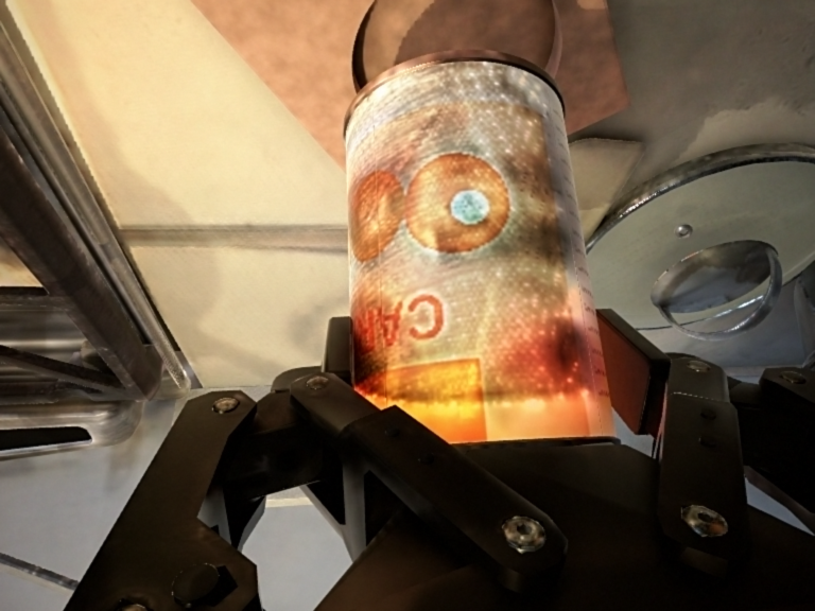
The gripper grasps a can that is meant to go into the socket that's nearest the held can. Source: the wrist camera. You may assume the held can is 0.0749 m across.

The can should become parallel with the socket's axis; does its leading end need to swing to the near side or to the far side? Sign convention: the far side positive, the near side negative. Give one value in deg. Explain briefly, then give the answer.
If it were straight, the can would be seen about 38° from end-on
It's seen about 55° from end-on
Its tail end leans 55 - 38 = 17° to the far side, so its leading end points to the near side
=> +17

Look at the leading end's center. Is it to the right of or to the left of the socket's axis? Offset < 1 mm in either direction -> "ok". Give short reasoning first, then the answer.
Leading end at (452, 130), socket at (456, 68)
Gap along the axis ≈ 35.4 mm
Pushed straight in, it lands at (439, 71)
Its miss has a component of 17.1 px left
Scale that way ≈ 2.66 px/mm
Offset = 17.1 / 2.66 = 6.4 mm
=> Left

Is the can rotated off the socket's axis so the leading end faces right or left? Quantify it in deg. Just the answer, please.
Right, 6°
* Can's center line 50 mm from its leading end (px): (464, 265)
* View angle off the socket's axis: 33°
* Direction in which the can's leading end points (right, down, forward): [-0.05, -0.96, 0.29]
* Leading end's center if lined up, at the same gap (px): (470, 127)
